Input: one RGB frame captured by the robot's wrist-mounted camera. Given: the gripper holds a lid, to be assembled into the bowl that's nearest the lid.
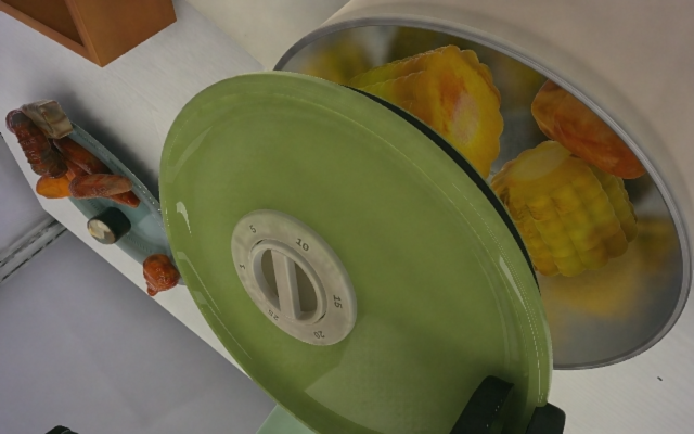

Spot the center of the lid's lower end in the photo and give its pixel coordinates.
(347, 270)
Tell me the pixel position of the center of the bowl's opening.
(433, 226)
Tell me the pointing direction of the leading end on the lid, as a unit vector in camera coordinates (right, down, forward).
[0.57, -0.46, 0.68]
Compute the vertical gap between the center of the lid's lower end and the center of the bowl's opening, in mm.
17.0
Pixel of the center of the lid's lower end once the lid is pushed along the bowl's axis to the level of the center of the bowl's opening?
(379, 230)
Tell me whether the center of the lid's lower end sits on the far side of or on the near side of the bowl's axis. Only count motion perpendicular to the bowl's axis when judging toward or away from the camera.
Far side
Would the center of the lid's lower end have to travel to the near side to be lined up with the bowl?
Yes
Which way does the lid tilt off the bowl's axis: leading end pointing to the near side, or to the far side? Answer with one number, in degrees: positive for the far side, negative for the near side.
13
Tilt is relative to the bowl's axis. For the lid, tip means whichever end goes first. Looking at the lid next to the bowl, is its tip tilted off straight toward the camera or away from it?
Its tip is tilted off away from the camera.
